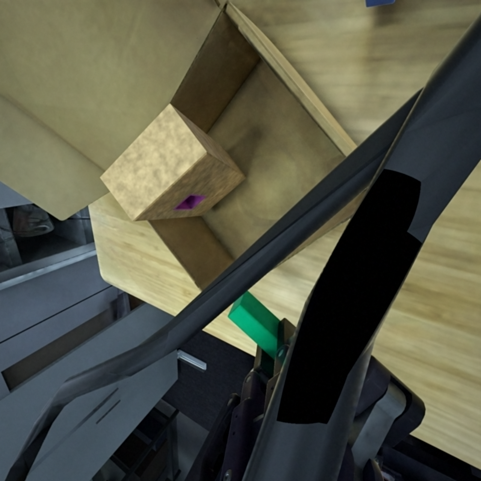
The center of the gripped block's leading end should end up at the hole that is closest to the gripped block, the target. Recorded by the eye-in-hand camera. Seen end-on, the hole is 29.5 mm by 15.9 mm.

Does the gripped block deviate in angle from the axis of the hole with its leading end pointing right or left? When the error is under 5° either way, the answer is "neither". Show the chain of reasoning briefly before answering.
Leading end at (237, 302)
30 mm back along its center line: (265, 327)
If it were straight, that would be at (260, 332)
The difference has a component of 7.0 px right
At about 1.29 px/mm, that's 7.0 / 1.29 = 5.4 mm
Its back end leans asin(5.4 / 30) = 10° that way, so its leading end points left
Final answer: left

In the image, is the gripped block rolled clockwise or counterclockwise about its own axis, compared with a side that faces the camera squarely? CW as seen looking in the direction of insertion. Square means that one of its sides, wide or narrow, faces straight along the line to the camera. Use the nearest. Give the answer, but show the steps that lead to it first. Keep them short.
Across its leading end, its midline runs from (231, 307) to (243, 295)
Square to the camera, that would run from (230, 309) to (243, 294)
So it's rolled about 28° counterclockwise
Final answer: counterclockwise

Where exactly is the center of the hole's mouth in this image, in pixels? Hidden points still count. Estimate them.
(190, 202)

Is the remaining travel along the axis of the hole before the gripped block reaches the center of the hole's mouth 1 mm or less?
no

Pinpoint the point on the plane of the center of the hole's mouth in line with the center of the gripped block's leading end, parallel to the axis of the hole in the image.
(172, 216)
